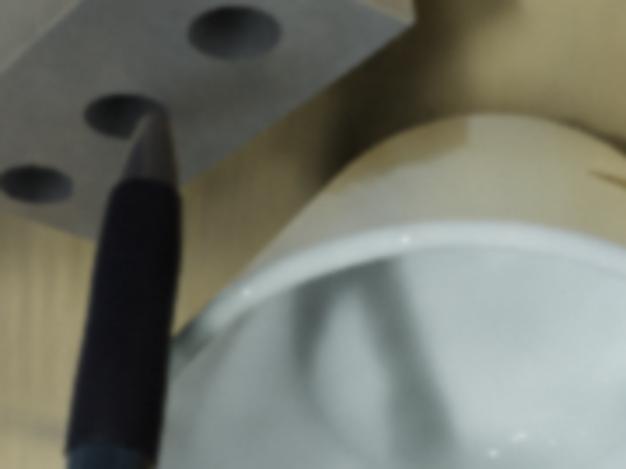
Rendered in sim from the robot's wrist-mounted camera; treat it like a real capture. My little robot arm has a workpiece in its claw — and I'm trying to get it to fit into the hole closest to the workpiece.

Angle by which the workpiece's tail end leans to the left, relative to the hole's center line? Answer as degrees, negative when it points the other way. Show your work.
Leading end at (156, 120)
50 mm back along its center line: (112, 438)
If it were straight, that would be at (145, 462)
The difference has a component of 34.1 px to the left
At about 8.57 px/mm, that's 34.1 / 8.57 = 4.0 mm
Its tail end leans asin(4.0 / 50) = 5° that way, so its leading end points to the right
Answer: 5
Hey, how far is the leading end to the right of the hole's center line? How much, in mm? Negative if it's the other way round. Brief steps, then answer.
Leading end at (156, 120), hole at (127, 117)
Gap along the axis ≈ 1.3 mm
Pushed straight in, it lands at (156, 113)
Its miss has a component of 29.2 px to the right
Scale that way ≈ 7.18 px/mm
Offset = 29.2 / 7.18 = 4.1 mm
Answer: 4.1
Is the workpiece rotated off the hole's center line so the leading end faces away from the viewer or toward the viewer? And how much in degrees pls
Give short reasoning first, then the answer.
If it were straight, the workpiece would be seen about 58° from end-on
It's seen about 50° from end-on
Its tail end leans 58 - 50 = 8° toward the viewer, so its leading end points away from the viewer
Answer: Away, 8°
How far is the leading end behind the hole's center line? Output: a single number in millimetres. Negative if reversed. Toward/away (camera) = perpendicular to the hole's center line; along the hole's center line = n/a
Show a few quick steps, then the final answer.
Leading end at (156, 120), hole at (127, 117)
Gap along the axis ≈ 1.3 mm
Pushed straight in, it lands at (156, 113)
Its miss has a component of 5.1 px toward the viewer
Scale that way ≈ 3.74 px/mm
Offset = 5.1 / 3.74 = 1.4 mm
Answer: -1.4
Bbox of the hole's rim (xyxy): [84, 94, 170, 139]
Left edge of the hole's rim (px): (83, 115)
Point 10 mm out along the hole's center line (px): (124, 178)
